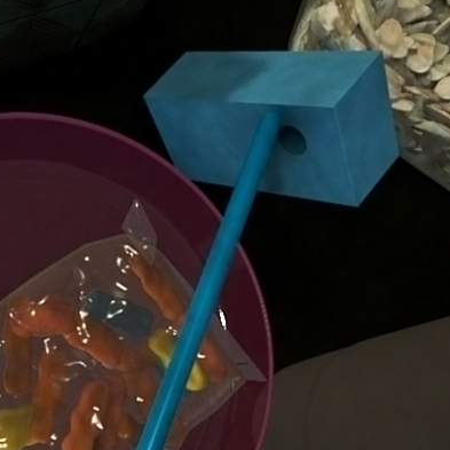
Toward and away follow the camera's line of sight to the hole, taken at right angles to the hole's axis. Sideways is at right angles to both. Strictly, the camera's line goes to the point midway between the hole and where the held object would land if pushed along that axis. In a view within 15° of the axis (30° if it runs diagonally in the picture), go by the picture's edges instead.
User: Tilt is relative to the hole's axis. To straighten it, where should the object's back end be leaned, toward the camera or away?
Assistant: It should be leaned away from the camera.

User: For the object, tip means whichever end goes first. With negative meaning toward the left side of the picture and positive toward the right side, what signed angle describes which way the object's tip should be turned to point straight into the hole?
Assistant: +17°

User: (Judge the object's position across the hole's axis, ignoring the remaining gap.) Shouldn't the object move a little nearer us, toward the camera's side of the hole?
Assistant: No

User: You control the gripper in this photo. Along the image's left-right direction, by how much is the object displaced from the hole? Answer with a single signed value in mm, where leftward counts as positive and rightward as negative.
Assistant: +10 mm

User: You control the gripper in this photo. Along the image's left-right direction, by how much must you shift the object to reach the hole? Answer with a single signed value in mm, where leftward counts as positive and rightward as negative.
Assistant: -10 mm
